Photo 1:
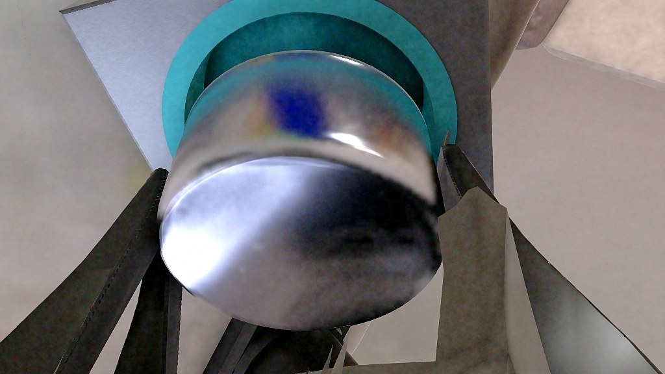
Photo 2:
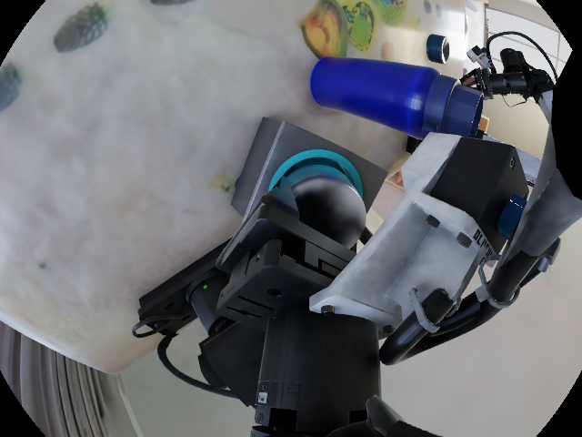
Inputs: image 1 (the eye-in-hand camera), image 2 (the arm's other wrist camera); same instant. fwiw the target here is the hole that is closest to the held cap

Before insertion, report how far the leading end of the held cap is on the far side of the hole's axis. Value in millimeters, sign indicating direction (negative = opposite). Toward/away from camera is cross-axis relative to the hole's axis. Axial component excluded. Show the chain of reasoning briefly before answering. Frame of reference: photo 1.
Photo 1: leading end at (307, 160), hole at (309, 140)
Photo 2: leading end at (315, 204), hole at (317, 198)
Let g be the gap along the axis, d the offset away from photo 1's camera, and s the offset to the right in photo 1
s ≈ 0.3 mm
In photo 1 it looks 6.0 mm out along the axis: 0.51 g + 0.86 d = 6.0
In photo 2 it looks -3.9 mm across the axis (right is positive): -0.98 d + 0.19 s = -3.9
Solving: g = 5.0 mm, d = 4.0 mm
Final answer: 4.0

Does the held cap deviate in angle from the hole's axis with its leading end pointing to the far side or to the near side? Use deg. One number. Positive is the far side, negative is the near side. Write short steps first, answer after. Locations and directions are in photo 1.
Leading end at (307, 160)
30 mm back along its center line: (304, 238)
If it were straight, that would be at (299, 230)
The difference has a component of 8.7 px to the far side
At about 3.05 px/mm, that's 8.7 / 3.05 = 2.9 mm
Its tail end leans asin(2.9 / 30) = 6° that way, so its leading end points to the near side
Final answer: -6

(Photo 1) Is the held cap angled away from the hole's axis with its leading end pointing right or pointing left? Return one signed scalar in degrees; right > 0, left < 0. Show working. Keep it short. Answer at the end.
Leading end at (307, 160)
30 mm back along its center line: (304, 238)
If it were straight, that would be at (299, 230)
The difference has a component of 5.6 px right
At about 4.16 px/mm, that's 5.6 / 4.16 = 1.3 mm
Its tail end leans asin(1.3 / 30) = 2° that way, so its leading end points left
Final answer: -2
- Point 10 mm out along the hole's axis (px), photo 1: (307, 158)
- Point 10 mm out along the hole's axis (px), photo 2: (319, 202)
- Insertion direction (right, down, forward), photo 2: [-0.10, -0.39, 0.92]
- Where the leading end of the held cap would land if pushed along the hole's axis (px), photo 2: (314, 202)
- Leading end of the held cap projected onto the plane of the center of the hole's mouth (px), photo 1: (309, 151)

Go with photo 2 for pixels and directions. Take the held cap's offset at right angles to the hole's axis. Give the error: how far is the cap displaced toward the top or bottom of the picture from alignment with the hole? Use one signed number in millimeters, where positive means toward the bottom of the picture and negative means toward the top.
+3.0 mm

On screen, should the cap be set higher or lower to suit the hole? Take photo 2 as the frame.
higher

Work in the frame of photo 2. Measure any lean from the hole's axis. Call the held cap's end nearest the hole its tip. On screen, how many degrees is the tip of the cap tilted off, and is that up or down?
6°, up
